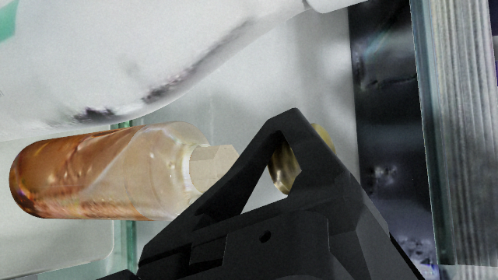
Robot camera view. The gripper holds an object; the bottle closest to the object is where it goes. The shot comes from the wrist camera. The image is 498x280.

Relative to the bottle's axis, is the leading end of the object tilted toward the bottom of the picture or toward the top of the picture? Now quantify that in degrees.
7.4° down

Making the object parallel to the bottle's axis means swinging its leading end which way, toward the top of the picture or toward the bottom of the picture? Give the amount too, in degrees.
7.4° up

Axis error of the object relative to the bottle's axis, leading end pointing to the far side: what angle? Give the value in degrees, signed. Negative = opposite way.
0.7

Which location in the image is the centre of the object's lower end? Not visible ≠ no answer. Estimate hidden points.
(283, 162)

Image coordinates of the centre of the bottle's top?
(228, 166)

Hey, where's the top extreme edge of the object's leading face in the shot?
(277, 131)

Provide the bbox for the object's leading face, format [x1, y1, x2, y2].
[265, 131, 300, 195]

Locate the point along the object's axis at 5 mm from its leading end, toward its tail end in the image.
(294, 160)

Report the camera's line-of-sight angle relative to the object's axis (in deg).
60.1

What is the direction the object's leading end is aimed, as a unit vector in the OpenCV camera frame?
[-0.80, 0.22, 0.55]

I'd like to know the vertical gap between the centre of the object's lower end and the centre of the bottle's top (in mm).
27.8

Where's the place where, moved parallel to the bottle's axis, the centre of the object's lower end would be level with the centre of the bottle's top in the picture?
(229, 167)
